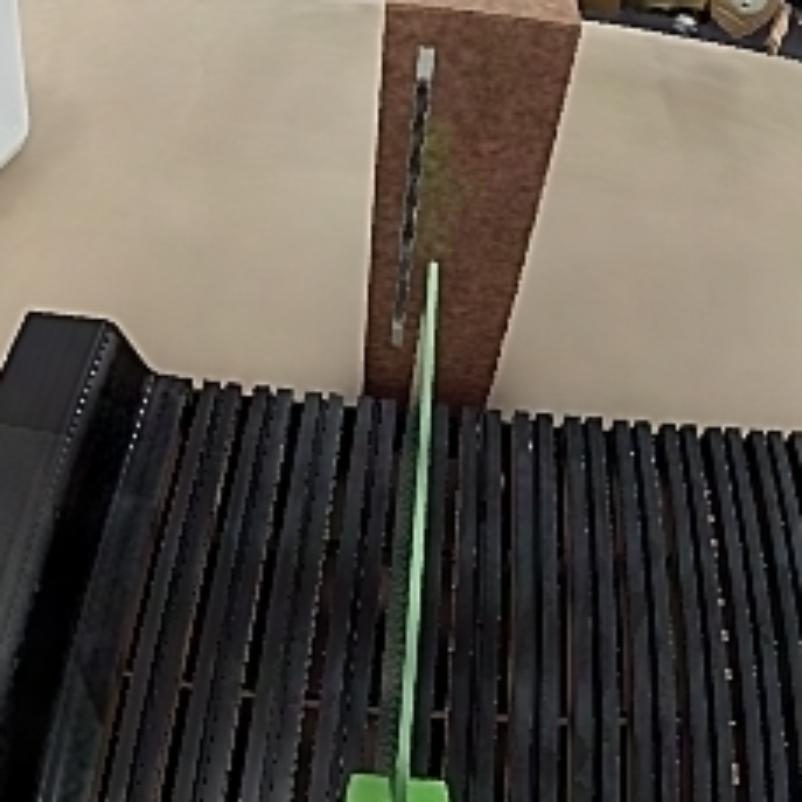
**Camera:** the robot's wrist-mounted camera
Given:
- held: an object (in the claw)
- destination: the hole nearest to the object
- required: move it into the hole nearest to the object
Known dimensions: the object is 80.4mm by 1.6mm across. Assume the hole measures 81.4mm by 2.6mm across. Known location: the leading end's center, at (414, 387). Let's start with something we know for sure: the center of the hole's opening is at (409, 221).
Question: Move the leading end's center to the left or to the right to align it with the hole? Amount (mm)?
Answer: Left, 4.7 mm
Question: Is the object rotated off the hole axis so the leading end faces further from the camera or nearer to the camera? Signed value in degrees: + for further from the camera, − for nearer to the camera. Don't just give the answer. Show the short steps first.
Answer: If it were straight, the object would be seen about 54° from end-on
It's seen about 51° from end-on
Its tail end leans 54 - 51 = 3° nearer to the camera, so its leading end points further from the camera
=> 3
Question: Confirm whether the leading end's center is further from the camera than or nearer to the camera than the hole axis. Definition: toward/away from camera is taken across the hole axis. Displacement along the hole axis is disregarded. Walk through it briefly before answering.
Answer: Leading end at (414, 387), hole at (409, 221)
Gap along the axis ≈ 33.2 mm
Pushed straight in, it lands at (422, 284)
Its miss has a component of 62.5 px further from the camera
Scale that way ≈ 2.82 px/mm
Offset = 62.5 / 2.82 = 22.2 mm
=> Further
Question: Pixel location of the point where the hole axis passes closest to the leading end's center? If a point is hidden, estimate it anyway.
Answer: (399, 325)
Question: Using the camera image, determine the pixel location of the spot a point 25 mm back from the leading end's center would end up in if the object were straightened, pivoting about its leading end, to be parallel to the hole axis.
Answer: (407, 480)
